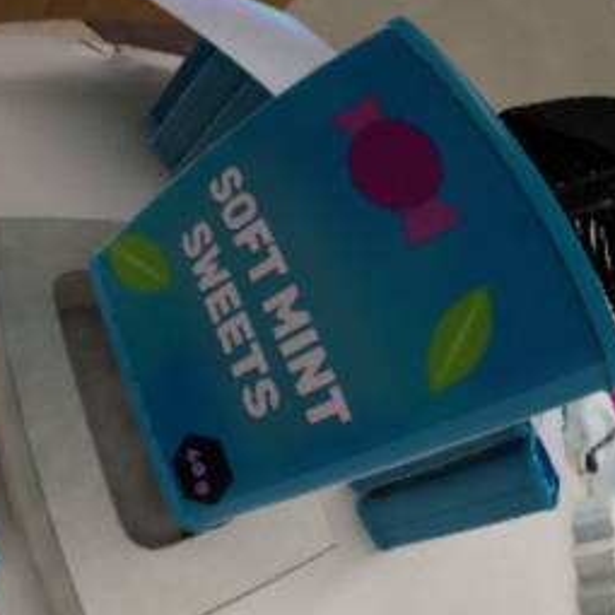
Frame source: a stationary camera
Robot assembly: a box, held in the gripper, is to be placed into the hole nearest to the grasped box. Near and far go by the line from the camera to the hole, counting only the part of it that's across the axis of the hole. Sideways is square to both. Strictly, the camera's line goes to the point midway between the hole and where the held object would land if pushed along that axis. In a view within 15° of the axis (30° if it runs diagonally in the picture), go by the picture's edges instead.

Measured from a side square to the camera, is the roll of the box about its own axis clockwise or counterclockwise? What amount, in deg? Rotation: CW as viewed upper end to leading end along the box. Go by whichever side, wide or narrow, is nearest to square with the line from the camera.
20.4° clockwise
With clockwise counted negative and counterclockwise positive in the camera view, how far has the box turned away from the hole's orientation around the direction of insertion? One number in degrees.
+2.6°
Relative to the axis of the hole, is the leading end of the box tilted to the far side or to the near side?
Near side
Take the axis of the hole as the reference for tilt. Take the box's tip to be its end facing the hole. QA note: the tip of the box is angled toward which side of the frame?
Left
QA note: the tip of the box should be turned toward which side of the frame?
Right
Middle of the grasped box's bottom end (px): (171, 377)
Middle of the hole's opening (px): (143, 389)
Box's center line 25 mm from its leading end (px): (238, 335)
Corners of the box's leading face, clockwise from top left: (82, 248), (169, 264), (259, 504), (180, 541)
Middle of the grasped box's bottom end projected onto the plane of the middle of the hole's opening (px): (157, 391)
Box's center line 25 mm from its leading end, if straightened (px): (219, 331)
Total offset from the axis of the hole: 4.6 mm
